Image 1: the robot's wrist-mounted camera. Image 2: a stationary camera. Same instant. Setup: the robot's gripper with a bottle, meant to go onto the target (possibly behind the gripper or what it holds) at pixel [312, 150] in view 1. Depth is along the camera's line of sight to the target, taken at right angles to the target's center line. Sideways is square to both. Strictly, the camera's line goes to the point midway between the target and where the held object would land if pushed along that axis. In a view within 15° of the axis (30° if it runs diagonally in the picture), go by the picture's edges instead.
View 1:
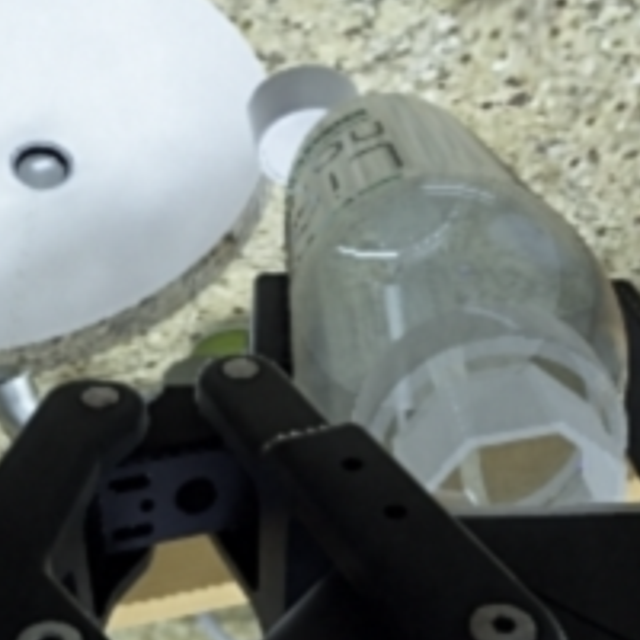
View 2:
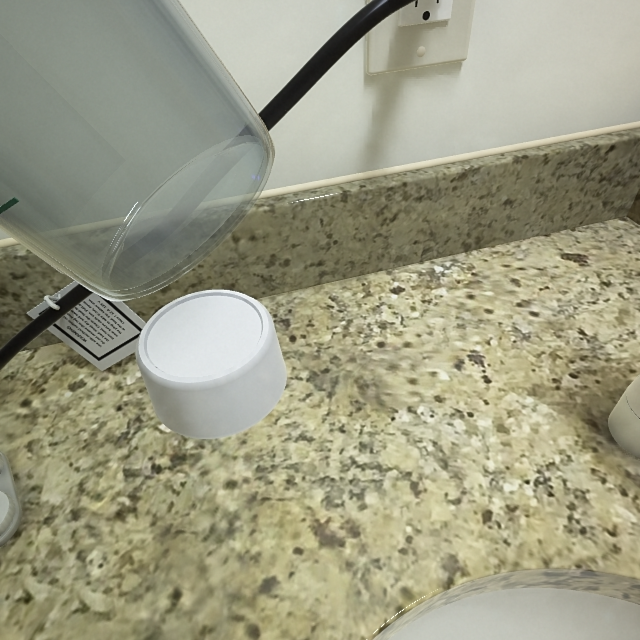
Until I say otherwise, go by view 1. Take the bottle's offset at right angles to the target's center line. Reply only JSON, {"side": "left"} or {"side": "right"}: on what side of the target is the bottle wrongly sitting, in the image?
{"side": "right"}
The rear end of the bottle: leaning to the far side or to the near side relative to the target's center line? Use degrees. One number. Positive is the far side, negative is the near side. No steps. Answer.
-29
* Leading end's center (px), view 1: (385, 185)
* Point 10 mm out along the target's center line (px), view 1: (316, 173)
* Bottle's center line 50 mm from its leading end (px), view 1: (409, 243)
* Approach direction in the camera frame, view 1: [-0.10, -0.81, 0.57]
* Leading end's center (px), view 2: (186, 214)
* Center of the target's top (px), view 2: (204, 331)
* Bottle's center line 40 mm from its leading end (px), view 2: (38, 62)
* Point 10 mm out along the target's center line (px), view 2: (194, 300)
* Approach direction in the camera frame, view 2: [0.05, 0.72, 0.70]
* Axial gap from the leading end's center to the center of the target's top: 21 mm
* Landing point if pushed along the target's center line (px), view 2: (205, 283)
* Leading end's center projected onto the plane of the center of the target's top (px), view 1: (372, 136)
